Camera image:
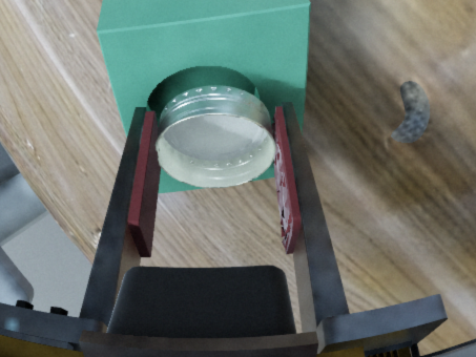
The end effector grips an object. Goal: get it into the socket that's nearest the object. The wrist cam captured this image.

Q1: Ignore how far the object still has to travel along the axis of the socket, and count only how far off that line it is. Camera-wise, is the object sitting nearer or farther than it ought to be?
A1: nearer

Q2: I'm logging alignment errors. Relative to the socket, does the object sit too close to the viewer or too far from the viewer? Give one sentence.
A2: It sits too close to the viewer.

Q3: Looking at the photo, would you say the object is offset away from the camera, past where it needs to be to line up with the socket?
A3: No

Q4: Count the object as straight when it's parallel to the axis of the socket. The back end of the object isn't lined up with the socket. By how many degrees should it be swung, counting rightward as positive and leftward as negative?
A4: +7°

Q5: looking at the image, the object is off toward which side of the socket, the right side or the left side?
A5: the right side

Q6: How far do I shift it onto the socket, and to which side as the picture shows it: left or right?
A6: 3 mm to the left

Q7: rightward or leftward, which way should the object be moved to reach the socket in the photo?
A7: leftward
